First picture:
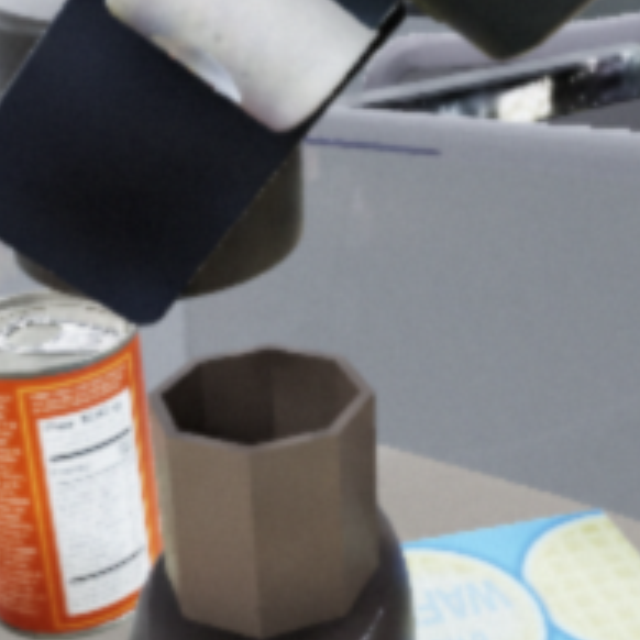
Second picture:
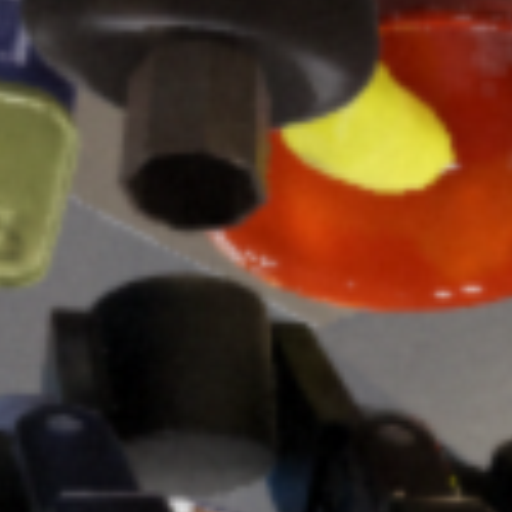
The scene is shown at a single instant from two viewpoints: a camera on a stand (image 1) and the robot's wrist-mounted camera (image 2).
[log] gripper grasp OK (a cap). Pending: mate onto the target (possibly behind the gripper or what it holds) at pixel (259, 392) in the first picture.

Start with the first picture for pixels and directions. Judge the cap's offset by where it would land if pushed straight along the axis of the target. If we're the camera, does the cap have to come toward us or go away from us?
toward us

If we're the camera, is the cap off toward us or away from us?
away from us

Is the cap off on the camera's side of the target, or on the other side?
the other side

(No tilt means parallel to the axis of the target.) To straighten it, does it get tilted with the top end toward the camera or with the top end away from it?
Top away

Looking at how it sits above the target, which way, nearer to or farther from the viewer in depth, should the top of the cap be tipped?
Away from the viewer

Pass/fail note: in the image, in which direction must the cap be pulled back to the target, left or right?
Right
